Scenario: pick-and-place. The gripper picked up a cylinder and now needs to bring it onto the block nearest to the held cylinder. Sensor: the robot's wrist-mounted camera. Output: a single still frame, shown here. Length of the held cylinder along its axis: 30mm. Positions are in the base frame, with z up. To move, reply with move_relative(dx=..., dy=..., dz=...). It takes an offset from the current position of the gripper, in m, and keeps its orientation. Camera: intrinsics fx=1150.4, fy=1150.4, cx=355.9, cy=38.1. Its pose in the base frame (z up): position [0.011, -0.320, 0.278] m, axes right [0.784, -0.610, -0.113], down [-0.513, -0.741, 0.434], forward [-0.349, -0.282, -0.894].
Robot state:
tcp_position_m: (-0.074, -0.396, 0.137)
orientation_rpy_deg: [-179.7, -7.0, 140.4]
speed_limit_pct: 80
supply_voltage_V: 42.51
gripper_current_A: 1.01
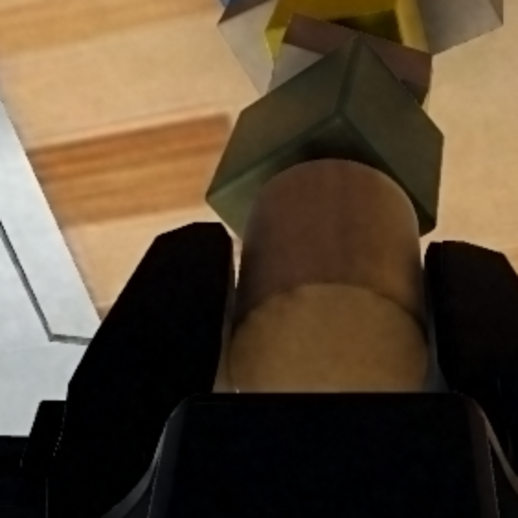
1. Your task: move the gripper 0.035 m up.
move_relative(dx=0.000, dy=0.000, dz=0.035)
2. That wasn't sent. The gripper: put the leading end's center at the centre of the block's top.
move_relative(dx=-0.004, dy=0.000, dz=-0.007)
